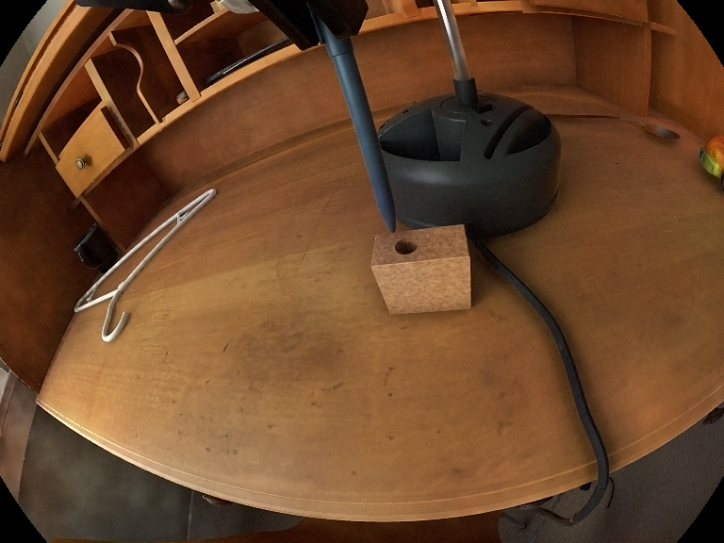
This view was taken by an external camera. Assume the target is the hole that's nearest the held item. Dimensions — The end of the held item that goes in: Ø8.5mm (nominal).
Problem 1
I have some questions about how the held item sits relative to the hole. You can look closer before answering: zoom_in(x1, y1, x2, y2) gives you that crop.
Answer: zoom_in(340, 180, 440, 280)
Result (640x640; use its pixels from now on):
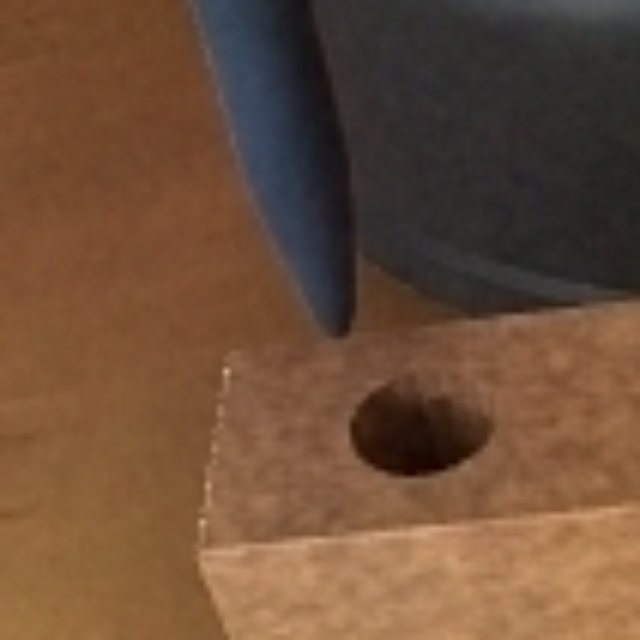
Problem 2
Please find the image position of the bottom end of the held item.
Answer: (340, 333)
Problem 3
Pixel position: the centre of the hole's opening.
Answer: (423, 421)
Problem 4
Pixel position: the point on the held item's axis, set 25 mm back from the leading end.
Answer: (274, 82)
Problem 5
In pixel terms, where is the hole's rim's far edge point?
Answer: (409, 373)
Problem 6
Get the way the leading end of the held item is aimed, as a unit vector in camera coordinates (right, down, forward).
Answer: [0.26, 0.67, 0.70]
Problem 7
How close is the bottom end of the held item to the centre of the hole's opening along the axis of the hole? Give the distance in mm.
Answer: 2.9 mm
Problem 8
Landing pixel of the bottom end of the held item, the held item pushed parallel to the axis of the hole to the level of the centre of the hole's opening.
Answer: (348, 359)
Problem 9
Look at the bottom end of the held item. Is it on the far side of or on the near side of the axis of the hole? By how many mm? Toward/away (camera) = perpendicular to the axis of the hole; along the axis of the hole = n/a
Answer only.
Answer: far side, 10.0 mm
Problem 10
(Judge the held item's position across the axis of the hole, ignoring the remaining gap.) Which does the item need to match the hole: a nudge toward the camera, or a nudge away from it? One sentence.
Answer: It needs a nudge toward the camera.
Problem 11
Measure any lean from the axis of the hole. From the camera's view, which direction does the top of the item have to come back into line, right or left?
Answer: Left
